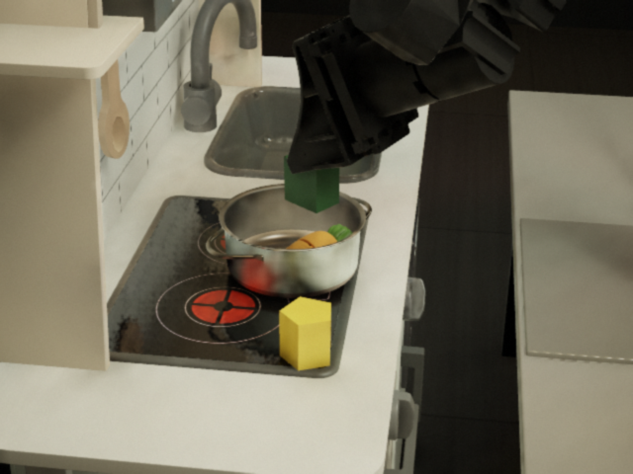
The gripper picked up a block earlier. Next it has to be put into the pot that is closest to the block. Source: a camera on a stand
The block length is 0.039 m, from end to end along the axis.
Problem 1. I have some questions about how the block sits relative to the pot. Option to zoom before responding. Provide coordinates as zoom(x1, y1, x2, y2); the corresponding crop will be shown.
zoom(140, 40, 460, 360)
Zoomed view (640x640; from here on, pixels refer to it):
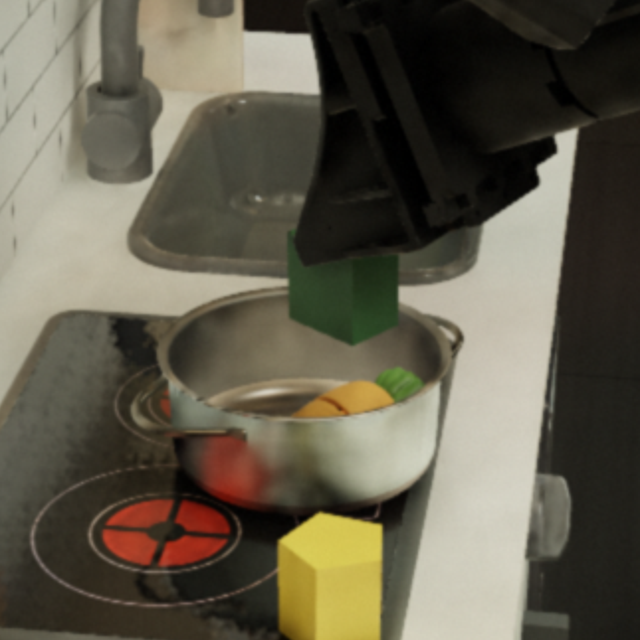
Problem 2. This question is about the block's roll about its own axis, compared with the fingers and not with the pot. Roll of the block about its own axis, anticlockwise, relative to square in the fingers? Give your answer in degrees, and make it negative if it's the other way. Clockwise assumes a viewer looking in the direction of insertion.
-11
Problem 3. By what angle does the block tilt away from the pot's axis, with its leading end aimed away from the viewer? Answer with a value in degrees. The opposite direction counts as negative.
0
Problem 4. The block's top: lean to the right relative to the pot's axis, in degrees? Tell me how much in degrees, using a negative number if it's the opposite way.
-1
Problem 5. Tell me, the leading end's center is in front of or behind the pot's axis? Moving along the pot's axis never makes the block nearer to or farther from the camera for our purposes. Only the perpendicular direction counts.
in front
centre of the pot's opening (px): (304, 348)
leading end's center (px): (343, 321)
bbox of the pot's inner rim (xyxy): [165, 288, 444, 415]
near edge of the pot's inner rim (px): (303, 416)
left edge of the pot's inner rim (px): (164, 348)
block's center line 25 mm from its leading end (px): (342, 266)
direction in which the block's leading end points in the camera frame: [0.01, 0.88, 0.47]
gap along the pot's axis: 16.5 mm
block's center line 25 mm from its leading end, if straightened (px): (343, 266)
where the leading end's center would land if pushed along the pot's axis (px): (343, 357)
